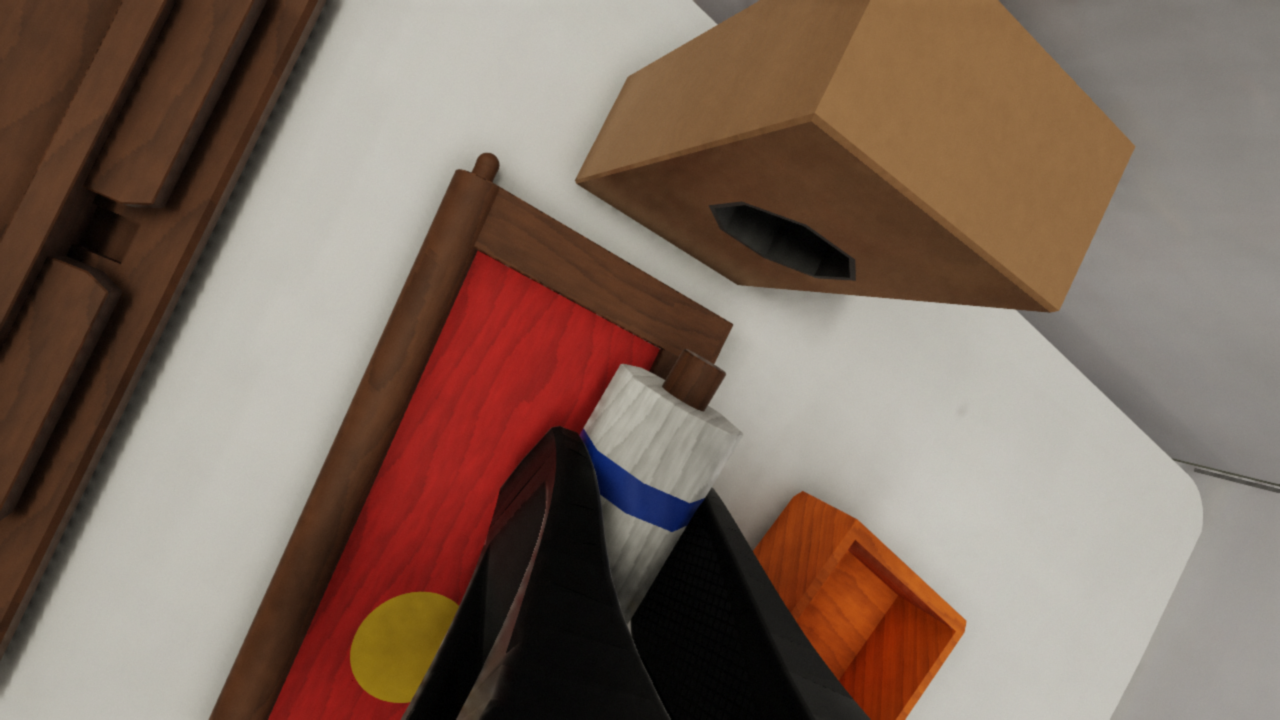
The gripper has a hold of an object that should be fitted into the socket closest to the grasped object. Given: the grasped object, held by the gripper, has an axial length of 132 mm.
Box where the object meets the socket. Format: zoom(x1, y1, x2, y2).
zoom(380, 70, 930, 620)
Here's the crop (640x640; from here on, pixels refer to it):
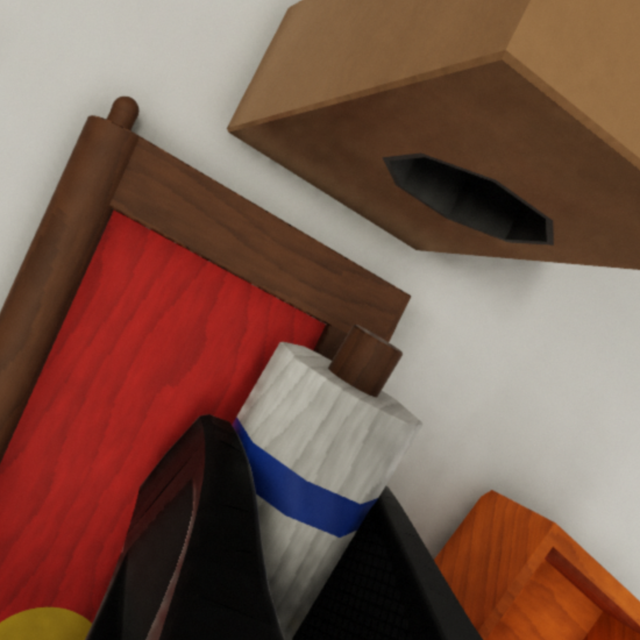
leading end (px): (378, 338)
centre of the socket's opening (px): (468, 201)
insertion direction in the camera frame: [0.45, -0.89, 0.05]
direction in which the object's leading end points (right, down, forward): [0.50, -0.86, -0.11]
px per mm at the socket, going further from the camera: 1.8
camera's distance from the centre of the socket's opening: 13.9 cm
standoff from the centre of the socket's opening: 26.6 mm
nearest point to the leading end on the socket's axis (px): (395, 349)
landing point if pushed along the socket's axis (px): (453, 187)
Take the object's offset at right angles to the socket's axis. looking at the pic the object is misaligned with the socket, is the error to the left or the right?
to the left
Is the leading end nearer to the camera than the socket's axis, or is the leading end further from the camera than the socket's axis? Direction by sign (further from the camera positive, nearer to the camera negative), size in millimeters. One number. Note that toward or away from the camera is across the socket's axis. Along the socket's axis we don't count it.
-3.7
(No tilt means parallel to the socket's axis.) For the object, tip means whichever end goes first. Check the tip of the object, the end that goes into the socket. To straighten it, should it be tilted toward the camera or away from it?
Away from it
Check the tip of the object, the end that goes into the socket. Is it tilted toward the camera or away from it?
Toward the camera
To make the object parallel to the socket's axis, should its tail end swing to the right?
yes
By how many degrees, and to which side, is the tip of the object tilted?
5° to the right
